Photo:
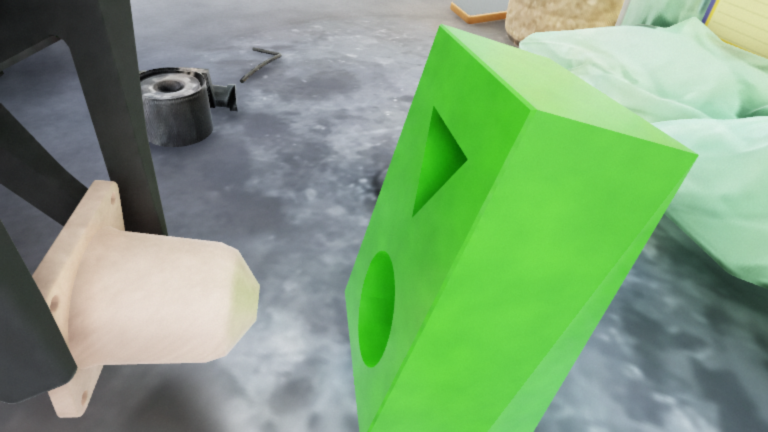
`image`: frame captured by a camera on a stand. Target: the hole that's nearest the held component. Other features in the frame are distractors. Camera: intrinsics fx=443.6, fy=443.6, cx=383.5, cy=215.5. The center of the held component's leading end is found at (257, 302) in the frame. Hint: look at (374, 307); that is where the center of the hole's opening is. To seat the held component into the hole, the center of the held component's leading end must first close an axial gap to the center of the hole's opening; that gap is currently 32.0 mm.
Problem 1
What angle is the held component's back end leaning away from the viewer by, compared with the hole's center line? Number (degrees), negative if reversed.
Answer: 3
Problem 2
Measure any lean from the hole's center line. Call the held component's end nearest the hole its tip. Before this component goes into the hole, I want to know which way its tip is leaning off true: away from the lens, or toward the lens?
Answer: Toward the lens
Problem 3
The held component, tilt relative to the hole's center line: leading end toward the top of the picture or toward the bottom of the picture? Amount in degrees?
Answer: 3° up
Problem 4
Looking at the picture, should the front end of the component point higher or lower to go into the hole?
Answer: lower
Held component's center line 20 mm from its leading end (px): (176, 299)
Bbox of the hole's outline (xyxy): [358, 250, 394, 367]
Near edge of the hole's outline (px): (394, 308)
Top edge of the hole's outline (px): (380, 250)
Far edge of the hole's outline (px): (359, 306)
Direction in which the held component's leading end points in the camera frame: [0.96, 0.10, 0.25]
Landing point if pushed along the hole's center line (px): (372, 315)
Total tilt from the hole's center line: 5°
